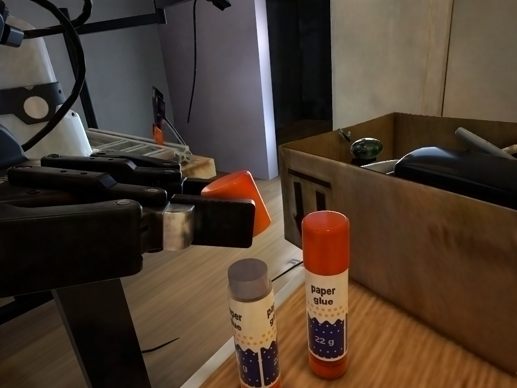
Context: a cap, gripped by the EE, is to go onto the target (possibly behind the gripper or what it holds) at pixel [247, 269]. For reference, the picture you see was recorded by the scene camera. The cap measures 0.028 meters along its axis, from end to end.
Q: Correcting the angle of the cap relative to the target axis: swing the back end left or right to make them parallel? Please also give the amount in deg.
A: right, 17°

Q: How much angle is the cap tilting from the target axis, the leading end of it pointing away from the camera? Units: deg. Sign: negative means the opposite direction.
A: -7

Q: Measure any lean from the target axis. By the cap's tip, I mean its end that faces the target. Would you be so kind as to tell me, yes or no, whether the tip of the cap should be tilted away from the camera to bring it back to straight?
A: Yes
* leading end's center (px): [247, 230]
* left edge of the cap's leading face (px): [222, 240]
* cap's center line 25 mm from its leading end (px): [226, 186]
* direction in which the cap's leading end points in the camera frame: [0.38, 0.88, 0.27]
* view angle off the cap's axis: 70°
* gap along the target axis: 23.5 mm
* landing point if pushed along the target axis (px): [251, 269]
